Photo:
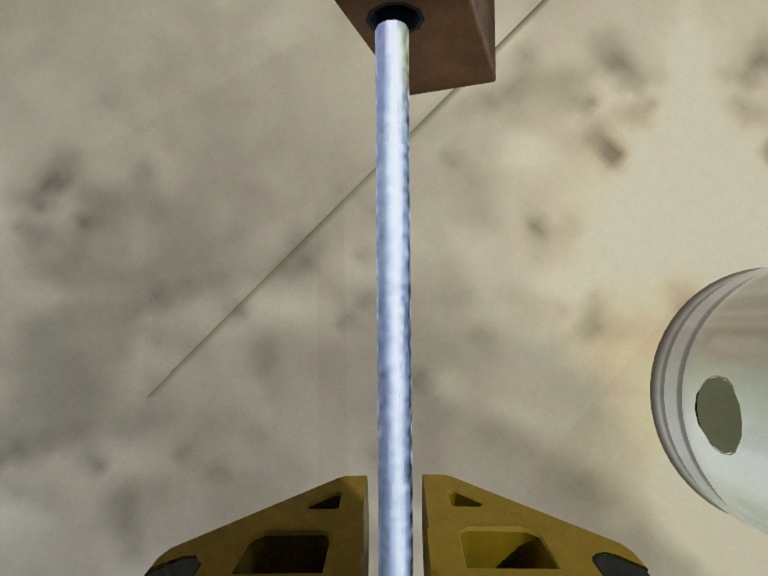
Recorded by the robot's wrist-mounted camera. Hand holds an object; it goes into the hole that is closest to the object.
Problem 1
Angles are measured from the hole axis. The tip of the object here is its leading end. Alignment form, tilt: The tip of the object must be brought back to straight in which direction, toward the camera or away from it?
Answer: The tip must be brought back 2° away from the camera.
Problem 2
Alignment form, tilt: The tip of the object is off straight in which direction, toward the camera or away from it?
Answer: The tip is off straight by 2° toward the camera.
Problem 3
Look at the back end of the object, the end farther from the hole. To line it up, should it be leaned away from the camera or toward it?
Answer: Toward it
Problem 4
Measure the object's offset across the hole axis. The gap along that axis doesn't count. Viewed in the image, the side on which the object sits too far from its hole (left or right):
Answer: Left
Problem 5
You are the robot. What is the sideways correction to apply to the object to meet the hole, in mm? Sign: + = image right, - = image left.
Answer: +1 mm
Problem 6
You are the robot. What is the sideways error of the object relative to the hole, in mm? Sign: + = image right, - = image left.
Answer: -1 mm
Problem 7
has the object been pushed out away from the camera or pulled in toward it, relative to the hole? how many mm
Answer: pulled in toward the camera, 2 mm
